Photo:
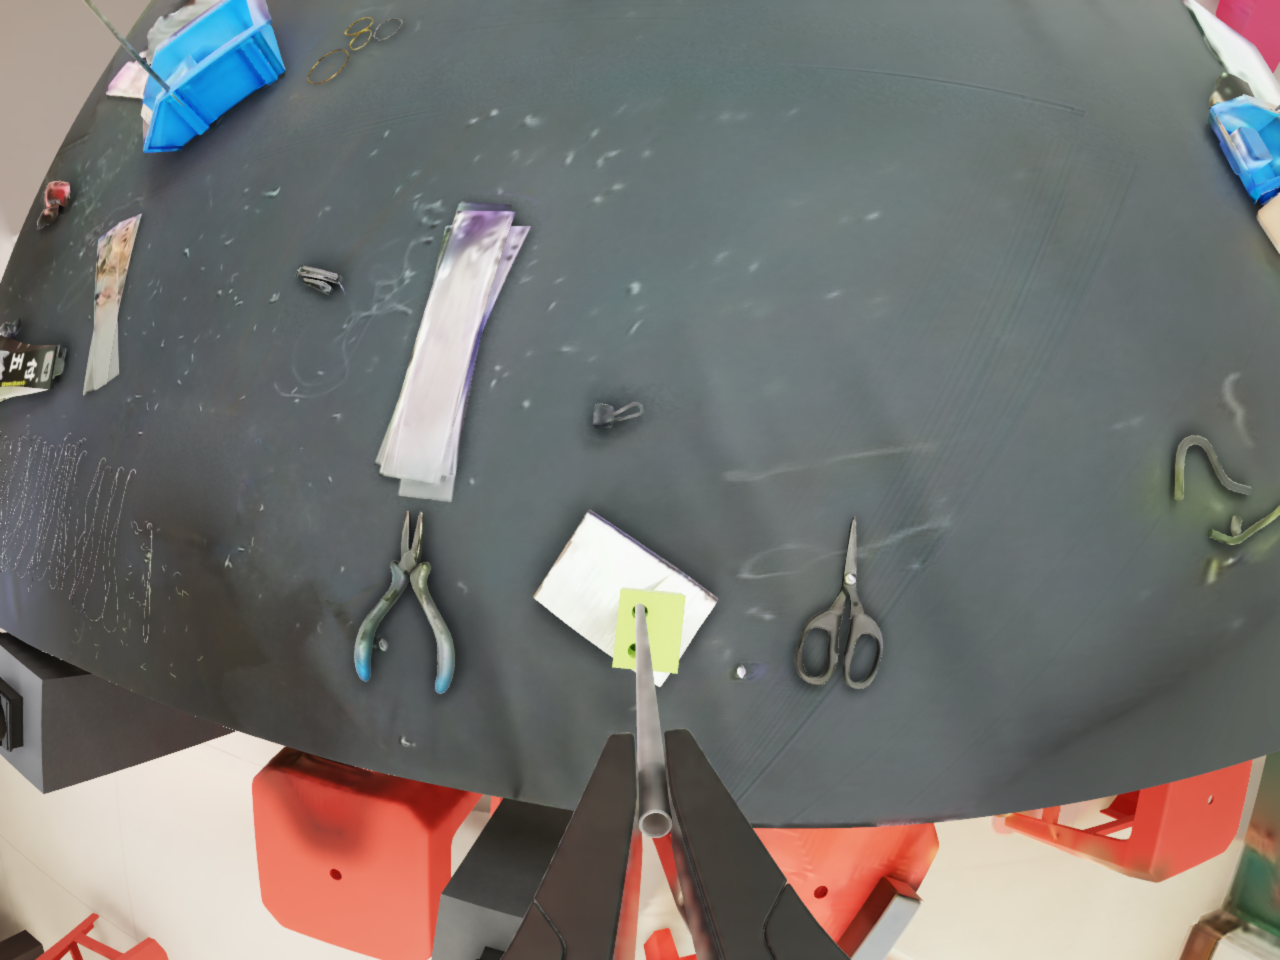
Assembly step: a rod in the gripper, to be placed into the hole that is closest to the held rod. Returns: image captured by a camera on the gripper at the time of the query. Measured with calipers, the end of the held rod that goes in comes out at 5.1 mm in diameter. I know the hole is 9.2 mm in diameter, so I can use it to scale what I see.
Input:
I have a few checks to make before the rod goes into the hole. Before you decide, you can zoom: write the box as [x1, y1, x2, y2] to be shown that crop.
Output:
[600, 550, 700, 650]
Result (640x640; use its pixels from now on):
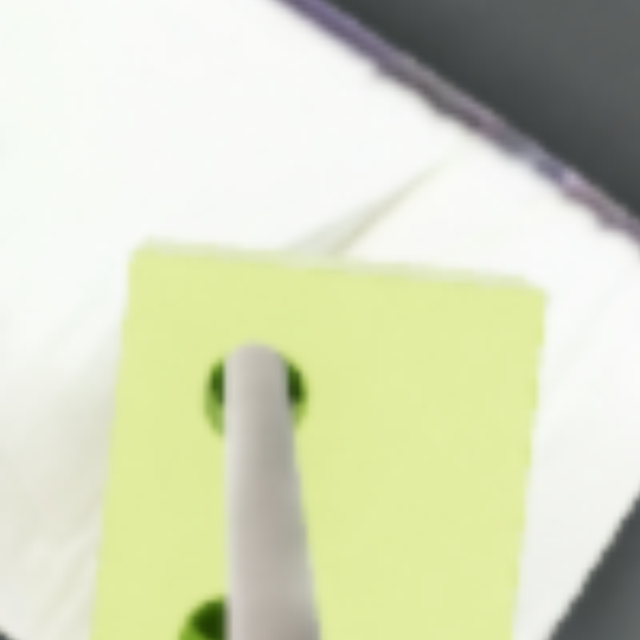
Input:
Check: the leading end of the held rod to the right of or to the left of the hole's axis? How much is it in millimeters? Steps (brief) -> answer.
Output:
Leading end at (254, 372), hole at (254, 398)
Gap along the axis ≈ 26.2 mm
Pushed straight in, it lands at (257, 354)
Its miss has a component of 2.4 px to the right
Scale that way ≈ 11.42 px/mm
Offset = 2.4 / 11.42 = 0.2 mm
=> Right, 0.2 mm
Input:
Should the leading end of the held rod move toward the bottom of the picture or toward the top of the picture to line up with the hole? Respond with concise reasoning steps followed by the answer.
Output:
Leading end at (254, 372), hole at (254, 398)
Gap along the axis ≈ 26.2 mm
Pushed straight in, it lands at (257, 354)
Its miss has a component of 44.6 px toward the top of the picture
Scale that way ≈ 11.32 px/mm
Offset = 44.6 / 11.32 = 3.9 mm
=> Down
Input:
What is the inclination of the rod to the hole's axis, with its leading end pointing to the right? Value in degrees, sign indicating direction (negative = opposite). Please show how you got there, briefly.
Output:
Leading end at (254, 372)
50 mm back along its center line: (261, 473)
If it were straight, that would be at (248, 416)
The difference has a component of 13.4 px to the right
At about 14.68 px/mm, that's 13.4 / 14.68 = 0.9 mm
Its back end leans asin(0.9 / 50) = 1° that way, so its leading end points to the left
=> -1
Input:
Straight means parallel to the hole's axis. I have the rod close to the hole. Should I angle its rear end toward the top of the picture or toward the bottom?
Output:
Top
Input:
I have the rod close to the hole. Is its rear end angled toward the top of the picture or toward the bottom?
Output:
Bottom
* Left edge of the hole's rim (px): (202, 398)
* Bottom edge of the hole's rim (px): (254, 450)
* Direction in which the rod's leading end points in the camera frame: [-0.01, 0.07, 1.00]
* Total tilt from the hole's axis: 5°
